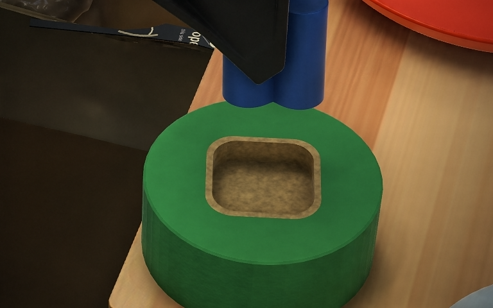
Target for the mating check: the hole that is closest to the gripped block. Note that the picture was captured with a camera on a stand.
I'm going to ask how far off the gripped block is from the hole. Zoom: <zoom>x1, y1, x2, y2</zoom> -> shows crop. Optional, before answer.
<zoom>120, 10, 360, 250</zoom>
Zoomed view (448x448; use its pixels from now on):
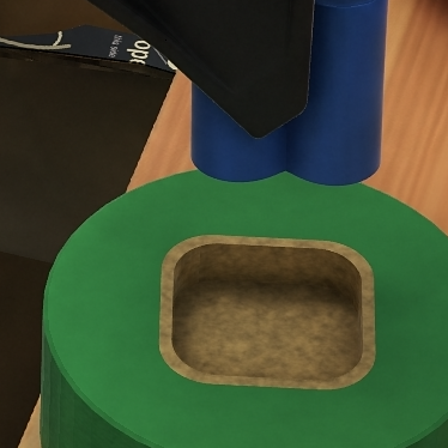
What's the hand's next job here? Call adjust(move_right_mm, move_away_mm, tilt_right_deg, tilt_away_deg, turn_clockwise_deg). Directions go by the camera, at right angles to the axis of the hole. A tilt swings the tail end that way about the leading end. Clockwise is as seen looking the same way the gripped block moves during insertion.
adjust(-0.9, -11.5, 3, -8, -2)
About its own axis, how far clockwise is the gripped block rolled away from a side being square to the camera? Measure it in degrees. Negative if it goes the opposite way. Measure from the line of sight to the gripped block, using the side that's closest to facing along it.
1
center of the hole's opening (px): [267, 310]
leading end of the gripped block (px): [287, 133]
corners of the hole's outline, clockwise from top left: [175, 241], [361, 250], [363, 382], [169, 372]
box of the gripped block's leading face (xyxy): [188, 80, 381, 188]
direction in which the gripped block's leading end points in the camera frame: [-0.02, 0.82, 0.57]
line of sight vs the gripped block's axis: 58°
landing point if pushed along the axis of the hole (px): [275, 271]
